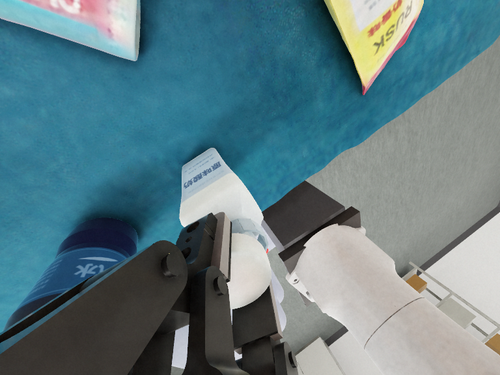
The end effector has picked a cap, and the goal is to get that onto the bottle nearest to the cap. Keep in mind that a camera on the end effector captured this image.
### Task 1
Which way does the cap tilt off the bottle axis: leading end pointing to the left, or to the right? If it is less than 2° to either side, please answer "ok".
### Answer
right
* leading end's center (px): (231, 260)
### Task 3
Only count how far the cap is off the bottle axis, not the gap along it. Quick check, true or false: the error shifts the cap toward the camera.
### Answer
True
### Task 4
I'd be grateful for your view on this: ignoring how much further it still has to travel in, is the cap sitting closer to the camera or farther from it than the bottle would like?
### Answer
closer
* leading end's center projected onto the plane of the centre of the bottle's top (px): (228, 252)
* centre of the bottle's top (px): (243, 251)
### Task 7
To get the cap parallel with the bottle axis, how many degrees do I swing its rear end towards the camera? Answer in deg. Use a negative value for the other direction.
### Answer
-9
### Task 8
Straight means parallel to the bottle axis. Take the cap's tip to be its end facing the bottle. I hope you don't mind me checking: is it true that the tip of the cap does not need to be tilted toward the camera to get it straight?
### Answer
No
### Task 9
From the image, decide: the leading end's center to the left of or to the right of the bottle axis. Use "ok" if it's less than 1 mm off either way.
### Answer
left
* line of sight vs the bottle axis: 49°
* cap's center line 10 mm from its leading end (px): (233, 275)
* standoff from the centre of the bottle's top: 6.0 mm
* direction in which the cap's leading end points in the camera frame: [-0.20, -0.34, 0.92]
